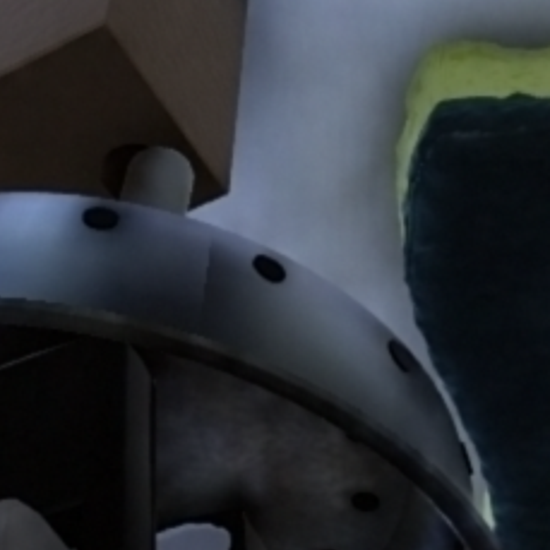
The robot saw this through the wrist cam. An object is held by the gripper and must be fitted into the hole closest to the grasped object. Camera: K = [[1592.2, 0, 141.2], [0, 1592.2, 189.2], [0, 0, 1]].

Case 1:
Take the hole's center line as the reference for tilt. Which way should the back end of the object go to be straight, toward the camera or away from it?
Toward the camera, by 6°.
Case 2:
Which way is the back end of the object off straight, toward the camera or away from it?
Away from the camera, by 6°.
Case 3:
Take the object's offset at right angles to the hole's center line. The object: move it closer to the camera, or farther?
Farther
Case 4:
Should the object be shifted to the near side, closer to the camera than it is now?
No
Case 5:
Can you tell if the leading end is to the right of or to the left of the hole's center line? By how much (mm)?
2.9 mm right
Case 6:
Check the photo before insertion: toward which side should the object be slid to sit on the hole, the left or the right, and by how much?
The left, 2.9 mm
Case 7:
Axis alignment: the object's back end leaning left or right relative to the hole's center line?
Left
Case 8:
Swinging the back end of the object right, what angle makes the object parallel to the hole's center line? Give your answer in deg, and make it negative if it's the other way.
3
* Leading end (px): (162, 166)
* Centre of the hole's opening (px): (136, 174)
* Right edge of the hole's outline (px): (173, 180)
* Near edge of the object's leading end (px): (166, 142)
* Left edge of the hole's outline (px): (99, 168)
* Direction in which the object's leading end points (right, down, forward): [0.16, -0.67, 0.73]
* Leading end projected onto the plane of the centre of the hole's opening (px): (163, 156)
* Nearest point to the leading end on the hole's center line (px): (134, 184)
